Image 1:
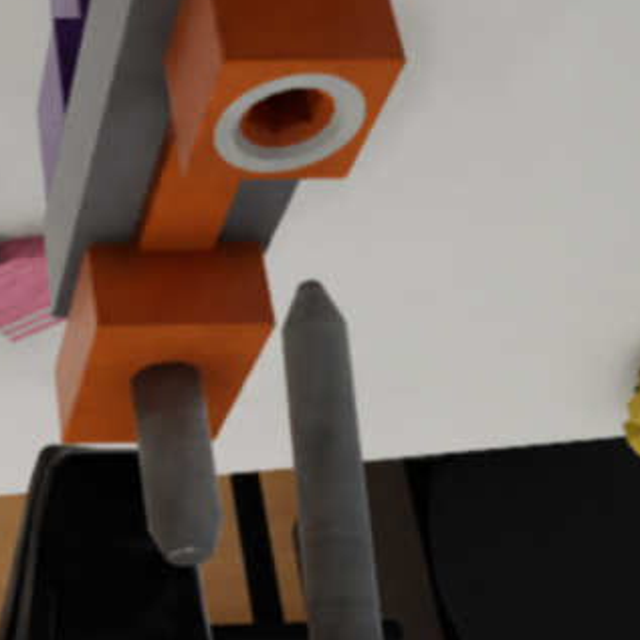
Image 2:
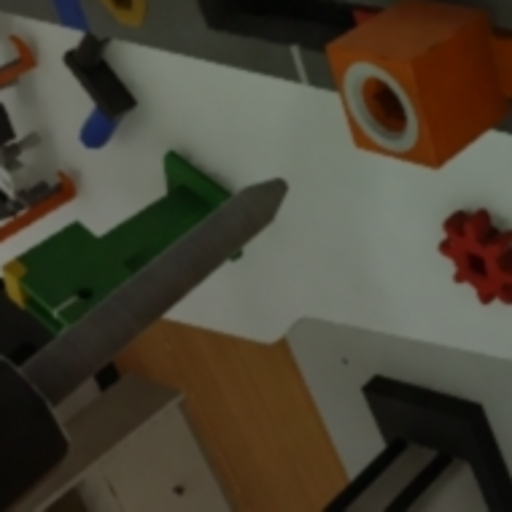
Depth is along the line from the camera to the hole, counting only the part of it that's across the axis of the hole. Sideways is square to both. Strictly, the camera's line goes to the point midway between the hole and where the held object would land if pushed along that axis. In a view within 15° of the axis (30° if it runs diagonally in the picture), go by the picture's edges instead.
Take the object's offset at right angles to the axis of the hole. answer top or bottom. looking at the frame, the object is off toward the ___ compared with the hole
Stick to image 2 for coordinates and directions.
bottom

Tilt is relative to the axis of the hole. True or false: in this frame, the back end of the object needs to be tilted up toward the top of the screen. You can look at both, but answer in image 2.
True

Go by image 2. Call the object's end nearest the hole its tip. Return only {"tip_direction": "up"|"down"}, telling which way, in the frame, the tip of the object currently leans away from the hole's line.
{"tip_direction": "up"}
